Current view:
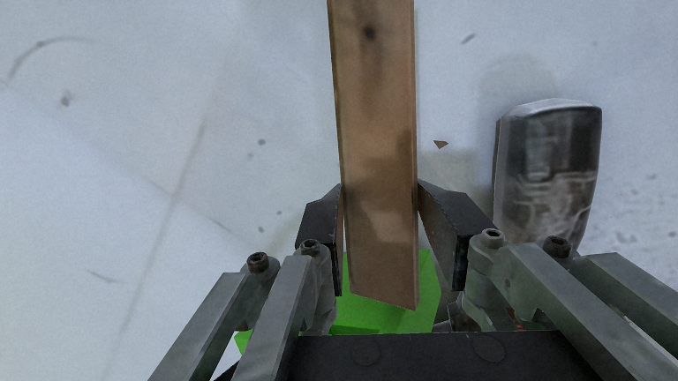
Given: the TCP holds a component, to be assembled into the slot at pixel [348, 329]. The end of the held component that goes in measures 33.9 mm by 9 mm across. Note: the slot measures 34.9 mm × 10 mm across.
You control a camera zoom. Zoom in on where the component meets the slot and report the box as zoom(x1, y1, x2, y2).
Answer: zoom(180, 51, 510, 381)
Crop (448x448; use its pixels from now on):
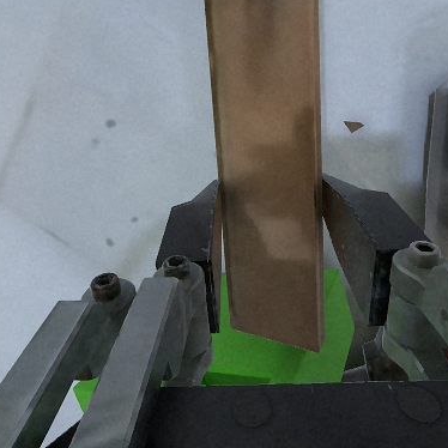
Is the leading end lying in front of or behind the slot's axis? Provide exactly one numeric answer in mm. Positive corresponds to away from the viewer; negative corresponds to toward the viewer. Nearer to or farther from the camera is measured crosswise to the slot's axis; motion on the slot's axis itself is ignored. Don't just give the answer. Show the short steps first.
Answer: Leading end at (276, 335), slot at (228, 378)
Gap along the axis ≈ 15.2 mm
Pushed straight in, it lands at (287, 370)
Its miss has a component of 12.7 px toward the viewer
Scale that way ≈ 1.76 px/mm
Offset = 12.7 / 1.76 = 7.2 mm
Final answer: -7.2
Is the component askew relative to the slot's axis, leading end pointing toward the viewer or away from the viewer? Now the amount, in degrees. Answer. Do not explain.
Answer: 3 degrees away
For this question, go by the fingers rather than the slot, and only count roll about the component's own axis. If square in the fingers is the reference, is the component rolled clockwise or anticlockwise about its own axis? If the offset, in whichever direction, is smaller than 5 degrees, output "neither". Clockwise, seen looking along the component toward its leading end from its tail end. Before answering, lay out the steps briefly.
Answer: Across its leading end, its midline runs from (235, 325) to (322, 346)
Square in the fingers, that would run from (230, 337) to (322, 333)
So it's rolled about 26° clockwise
Final answer: clockwise
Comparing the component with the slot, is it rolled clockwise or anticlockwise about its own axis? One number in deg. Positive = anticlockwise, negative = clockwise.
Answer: 0
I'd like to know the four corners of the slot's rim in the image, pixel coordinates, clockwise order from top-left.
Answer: (199, 365), (273, 373), (264, 393), (187, 382)
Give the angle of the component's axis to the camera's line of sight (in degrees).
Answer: 56
